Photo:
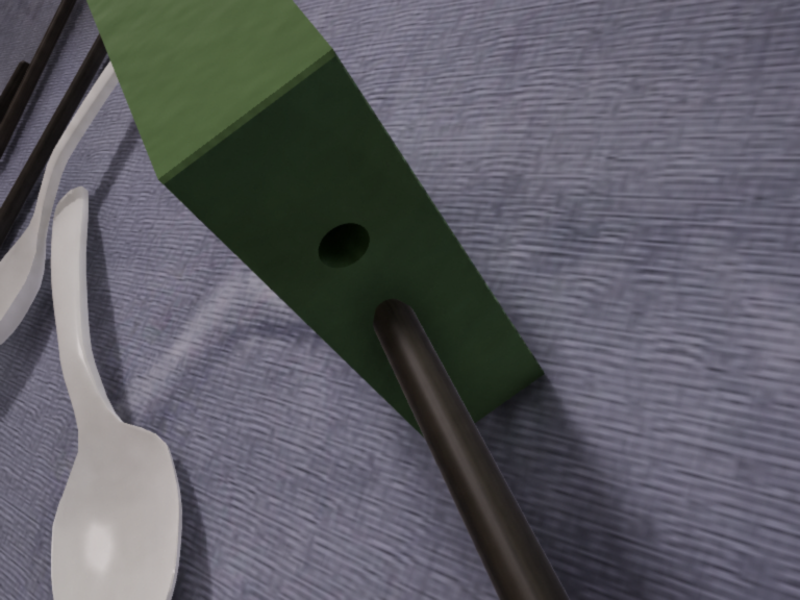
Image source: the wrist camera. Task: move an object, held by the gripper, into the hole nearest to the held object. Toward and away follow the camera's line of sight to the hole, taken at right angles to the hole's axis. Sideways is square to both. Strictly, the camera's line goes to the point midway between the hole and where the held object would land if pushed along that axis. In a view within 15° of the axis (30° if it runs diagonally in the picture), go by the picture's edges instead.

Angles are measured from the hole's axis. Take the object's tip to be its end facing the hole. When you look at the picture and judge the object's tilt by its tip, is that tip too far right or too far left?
The tip is too far right.
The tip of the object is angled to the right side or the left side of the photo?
It is angled to the right side.
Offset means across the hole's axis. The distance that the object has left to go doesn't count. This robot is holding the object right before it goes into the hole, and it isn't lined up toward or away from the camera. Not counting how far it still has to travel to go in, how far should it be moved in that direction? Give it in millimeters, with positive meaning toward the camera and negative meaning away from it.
+3 mm
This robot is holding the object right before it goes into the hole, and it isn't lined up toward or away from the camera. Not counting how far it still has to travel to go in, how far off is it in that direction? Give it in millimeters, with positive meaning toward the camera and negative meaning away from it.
-3 mm
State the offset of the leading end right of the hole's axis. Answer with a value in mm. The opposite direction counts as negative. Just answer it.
0
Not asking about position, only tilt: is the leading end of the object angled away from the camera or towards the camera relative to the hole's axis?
Away
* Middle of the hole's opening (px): x=344, y=245
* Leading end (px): x=388, y=310
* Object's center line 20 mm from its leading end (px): x=464, y=460
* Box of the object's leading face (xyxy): [368, 293, 408, 326]
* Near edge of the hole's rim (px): x=333, y=228
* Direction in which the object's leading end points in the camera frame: [-0.34, -0.64, 0.69]
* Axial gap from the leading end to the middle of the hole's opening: 9 mm
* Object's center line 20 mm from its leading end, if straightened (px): x=479, y=455
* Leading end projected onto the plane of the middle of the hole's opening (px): x=356, y=258
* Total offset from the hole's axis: 3 mm
